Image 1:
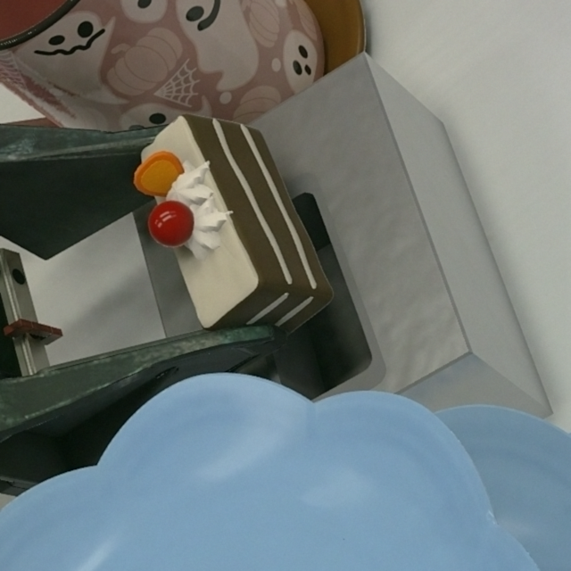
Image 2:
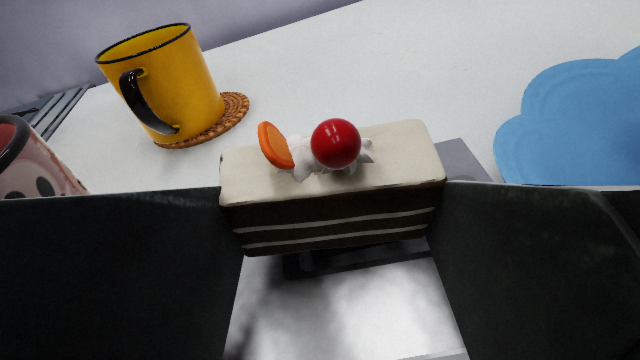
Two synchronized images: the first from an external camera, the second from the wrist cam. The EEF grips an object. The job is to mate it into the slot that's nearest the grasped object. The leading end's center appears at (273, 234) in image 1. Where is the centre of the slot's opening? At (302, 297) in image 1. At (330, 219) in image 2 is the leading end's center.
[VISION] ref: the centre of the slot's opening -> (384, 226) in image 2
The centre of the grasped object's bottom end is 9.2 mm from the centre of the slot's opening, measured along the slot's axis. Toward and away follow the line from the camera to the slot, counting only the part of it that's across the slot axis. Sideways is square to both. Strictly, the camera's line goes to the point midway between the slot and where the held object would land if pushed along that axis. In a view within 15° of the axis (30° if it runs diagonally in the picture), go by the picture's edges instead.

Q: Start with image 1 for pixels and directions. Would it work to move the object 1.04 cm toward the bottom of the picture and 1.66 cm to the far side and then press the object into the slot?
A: No. That move goes the wrong way. Swing the object's back end 17° toward the top of the picture, pivoting on its leading end. Shift the object 1.04 cm toward the bottom of the picture and 1.66 cm to the near side. Then guide it straight in.
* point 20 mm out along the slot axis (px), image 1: (267, 272)
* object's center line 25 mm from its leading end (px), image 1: (217, 222)
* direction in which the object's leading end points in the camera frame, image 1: [0.66, 0.12, 0.74]
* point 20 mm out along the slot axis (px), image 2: (378, 188)
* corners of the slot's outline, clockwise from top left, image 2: (298, 216), (458, 181), (493, 238), (299, 277)
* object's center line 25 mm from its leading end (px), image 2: (328, 180)
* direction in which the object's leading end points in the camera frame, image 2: [0.05, 0.59, 0.80]
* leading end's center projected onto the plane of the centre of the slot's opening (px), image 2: (335, 234)
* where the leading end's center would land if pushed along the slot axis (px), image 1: (288, 245)
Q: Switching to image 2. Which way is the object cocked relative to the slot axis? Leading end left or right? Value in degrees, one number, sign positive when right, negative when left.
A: -9
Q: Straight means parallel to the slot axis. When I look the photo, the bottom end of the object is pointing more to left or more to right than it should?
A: left
